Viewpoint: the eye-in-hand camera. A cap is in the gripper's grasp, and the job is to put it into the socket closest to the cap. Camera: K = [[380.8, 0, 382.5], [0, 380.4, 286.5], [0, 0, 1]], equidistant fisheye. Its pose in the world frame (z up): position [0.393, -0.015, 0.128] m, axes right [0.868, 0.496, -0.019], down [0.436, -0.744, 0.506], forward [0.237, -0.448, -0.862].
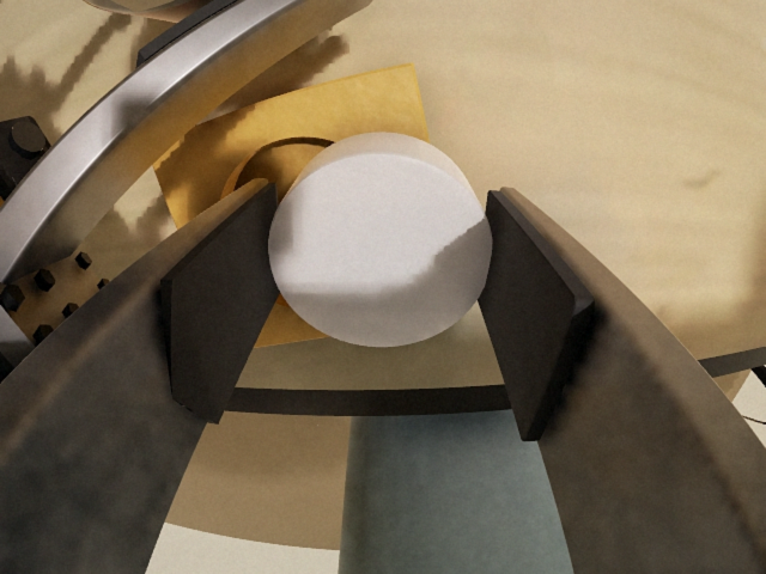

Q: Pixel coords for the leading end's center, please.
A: x=381, y=227
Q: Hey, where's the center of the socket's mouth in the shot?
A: x=305, y=232
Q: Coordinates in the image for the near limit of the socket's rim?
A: x=331, y=140
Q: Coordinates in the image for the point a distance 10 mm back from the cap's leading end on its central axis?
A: x=380, y=245
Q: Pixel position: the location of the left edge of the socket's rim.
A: x=218, y=206
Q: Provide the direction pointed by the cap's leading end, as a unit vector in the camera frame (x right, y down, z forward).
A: [0.02, -0.57, 0.82]
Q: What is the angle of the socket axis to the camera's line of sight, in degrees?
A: 25
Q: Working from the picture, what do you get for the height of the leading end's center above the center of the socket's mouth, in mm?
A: 3
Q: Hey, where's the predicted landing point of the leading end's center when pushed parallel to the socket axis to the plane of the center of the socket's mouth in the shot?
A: x=381, y=223
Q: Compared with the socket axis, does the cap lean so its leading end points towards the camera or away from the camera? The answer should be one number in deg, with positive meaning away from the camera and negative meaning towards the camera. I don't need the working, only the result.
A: -4
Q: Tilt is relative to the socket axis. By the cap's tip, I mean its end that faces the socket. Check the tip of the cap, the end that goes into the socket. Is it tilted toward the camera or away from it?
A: Toward the camera
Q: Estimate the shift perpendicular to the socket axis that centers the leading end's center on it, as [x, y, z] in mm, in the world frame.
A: [-17.6, -13.1, 0.0]
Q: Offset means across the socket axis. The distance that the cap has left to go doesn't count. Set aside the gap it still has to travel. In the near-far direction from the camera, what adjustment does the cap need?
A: Move it farther from the camera.
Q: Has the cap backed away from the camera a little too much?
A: No
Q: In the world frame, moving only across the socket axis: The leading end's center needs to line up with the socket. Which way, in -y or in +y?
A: -y
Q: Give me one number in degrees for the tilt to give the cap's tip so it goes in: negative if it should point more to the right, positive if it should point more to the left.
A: -2°
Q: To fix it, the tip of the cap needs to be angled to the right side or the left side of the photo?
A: It needs to be angled to the right side.
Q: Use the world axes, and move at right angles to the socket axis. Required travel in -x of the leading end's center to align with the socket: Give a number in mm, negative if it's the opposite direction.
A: 18
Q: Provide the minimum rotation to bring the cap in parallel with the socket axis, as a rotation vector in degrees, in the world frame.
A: [-4, -2, 0]
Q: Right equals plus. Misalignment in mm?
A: 20 mm
